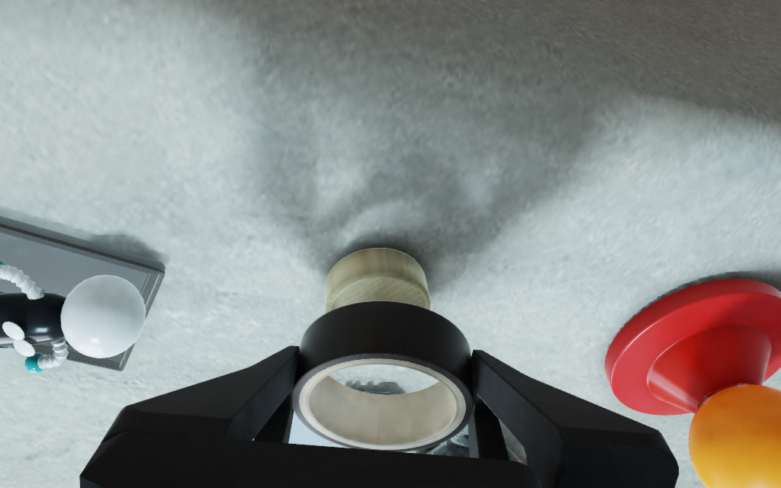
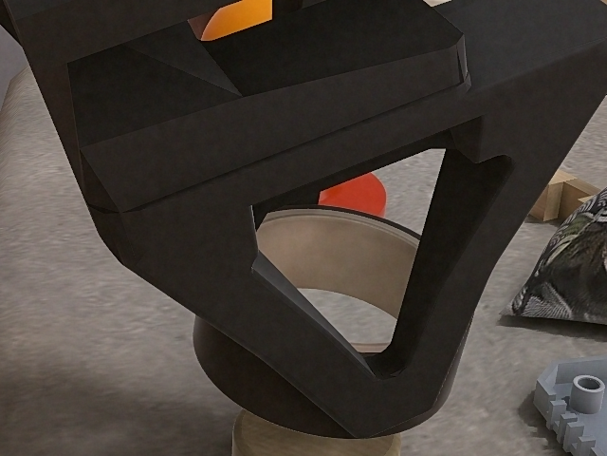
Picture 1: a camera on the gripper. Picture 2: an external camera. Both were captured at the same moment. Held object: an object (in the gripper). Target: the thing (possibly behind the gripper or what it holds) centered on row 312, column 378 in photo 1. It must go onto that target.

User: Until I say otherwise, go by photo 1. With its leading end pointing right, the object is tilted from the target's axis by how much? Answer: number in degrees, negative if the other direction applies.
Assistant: 9
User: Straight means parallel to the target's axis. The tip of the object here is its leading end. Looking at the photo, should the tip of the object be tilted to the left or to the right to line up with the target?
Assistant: To the left.
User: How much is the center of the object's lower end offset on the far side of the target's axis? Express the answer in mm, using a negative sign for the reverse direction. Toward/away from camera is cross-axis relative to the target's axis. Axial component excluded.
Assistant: 0
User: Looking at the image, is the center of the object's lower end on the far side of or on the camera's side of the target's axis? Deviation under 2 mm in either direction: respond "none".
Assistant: none
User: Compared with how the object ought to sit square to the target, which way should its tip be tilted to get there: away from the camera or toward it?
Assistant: Away from the camera
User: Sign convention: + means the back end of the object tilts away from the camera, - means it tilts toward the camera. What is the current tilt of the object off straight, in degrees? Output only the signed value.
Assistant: +3
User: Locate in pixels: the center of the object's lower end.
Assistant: (385, 356)
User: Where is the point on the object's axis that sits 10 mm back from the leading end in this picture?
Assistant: (383, 385)
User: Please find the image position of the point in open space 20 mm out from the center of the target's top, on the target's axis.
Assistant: (385, 363)
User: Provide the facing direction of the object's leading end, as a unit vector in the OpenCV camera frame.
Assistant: [0.04, -0.70, 0.72]
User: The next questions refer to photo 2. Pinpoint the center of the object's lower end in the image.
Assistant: (323, 350)
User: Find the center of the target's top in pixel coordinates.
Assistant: (317, 427)
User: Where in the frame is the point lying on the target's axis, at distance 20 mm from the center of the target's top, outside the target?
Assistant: (324, 337)
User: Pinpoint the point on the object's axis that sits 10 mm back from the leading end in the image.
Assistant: (333, 306)
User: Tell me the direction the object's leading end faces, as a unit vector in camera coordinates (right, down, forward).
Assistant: [-0.17, 0.84, 0.51]
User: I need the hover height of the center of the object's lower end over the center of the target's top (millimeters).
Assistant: 17
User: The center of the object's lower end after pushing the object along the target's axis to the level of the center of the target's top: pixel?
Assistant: (318, 427)
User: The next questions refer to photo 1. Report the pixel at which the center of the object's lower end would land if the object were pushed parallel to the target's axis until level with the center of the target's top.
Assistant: (379, 312)
